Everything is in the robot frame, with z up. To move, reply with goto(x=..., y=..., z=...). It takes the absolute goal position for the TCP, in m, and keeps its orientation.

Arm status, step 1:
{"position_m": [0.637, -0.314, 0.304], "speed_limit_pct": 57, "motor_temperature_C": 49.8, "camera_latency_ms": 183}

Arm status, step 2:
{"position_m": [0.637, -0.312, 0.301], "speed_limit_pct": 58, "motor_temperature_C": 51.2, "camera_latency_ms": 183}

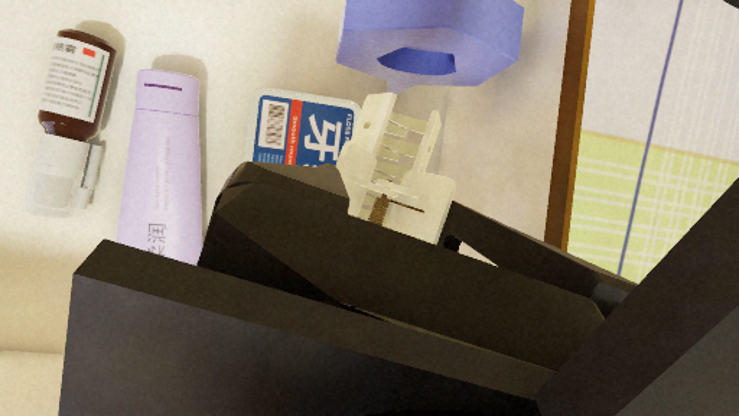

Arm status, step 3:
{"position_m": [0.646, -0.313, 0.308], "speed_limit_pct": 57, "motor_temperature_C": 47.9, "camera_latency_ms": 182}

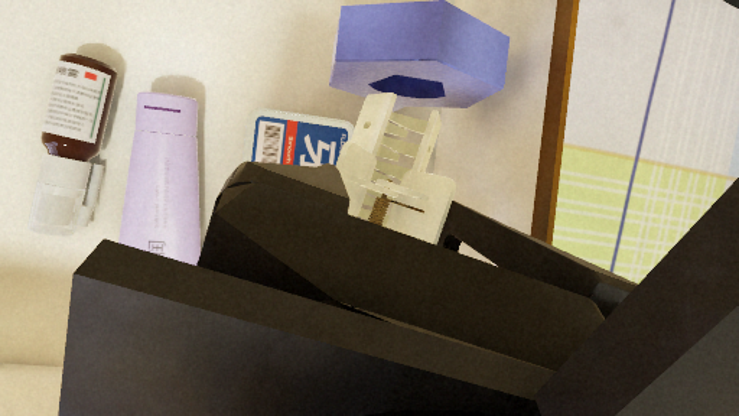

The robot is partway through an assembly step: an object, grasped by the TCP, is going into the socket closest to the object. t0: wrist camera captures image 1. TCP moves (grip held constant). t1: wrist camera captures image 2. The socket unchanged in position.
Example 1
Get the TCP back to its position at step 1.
goto(x=0.637, y=-0.314, z=0.304)
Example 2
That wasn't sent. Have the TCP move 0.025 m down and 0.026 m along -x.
goto(x=0.620, y=-0.313, z=0.283)
